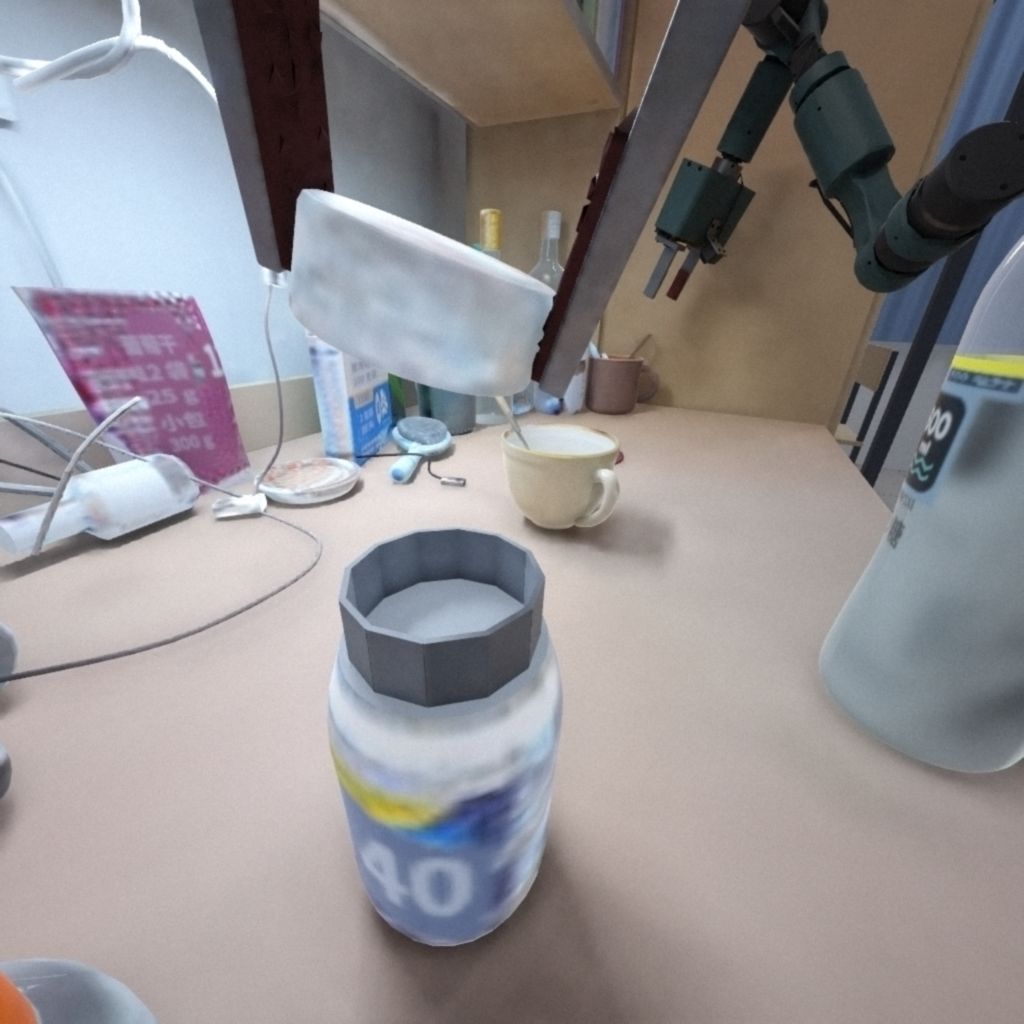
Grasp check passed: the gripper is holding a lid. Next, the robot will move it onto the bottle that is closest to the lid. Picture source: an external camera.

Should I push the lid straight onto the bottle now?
Not yet. Tilt the lid's upper end 17° to the left and 11° away from the viewer, pivoting on its lower end. Shift the lid 3.1 mm to the right and 20.4 mm toward the viewer. Then slide it straight on.

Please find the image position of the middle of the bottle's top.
(444, 573)

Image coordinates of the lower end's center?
(419, 343)

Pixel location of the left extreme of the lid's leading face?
(291, 301)

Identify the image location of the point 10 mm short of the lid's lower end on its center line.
(431, 296)

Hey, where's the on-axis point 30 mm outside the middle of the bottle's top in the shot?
(439, 445)

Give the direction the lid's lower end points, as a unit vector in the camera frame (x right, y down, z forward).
[-0.36, 0.78, 0.51]

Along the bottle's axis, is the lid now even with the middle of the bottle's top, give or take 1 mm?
No

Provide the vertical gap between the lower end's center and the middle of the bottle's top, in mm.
47.1 mm

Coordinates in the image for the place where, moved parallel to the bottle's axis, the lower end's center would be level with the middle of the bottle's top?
(429, 531)

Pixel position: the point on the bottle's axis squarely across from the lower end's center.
(435, 353)
